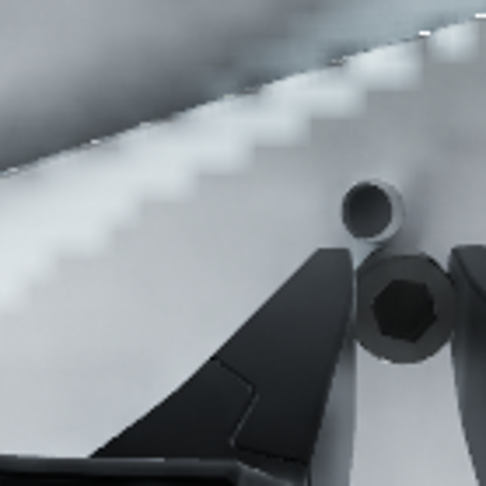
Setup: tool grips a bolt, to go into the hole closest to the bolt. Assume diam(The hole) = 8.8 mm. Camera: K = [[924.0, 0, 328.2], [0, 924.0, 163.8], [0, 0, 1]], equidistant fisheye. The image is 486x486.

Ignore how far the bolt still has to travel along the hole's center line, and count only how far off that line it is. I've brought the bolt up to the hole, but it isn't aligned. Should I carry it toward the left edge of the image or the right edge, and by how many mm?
The left edge, 2.0 mm

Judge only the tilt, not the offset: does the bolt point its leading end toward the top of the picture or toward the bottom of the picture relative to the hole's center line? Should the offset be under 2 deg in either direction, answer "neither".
Up

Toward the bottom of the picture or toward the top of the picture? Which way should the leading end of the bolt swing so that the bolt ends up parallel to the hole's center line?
Down

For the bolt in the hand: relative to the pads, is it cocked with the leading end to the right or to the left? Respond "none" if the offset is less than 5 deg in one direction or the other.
none

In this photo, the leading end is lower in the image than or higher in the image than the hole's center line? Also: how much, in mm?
Lower, 9.3 mm

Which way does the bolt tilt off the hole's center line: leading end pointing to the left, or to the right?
Right
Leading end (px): (387, 274)
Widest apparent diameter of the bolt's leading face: 58 px
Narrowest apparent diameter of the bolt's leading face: 56 px
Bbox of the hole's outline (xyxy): [341, 179, 403, 241]
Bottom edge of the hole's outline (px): (372, 241)
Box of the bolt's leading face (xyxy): [358, 246, 415, 303]
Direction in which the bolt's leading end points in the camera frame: [0.00, -0.02, 1.00]
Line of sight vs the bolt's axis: 9 deg

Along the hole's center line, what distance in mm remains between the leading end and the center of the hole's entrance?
Unclear from nearly end-on: about 0 to 7 mm. A side view would help.
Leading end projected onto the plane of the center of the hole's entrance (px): (386, 274)
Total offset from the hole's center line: 9.5 mm
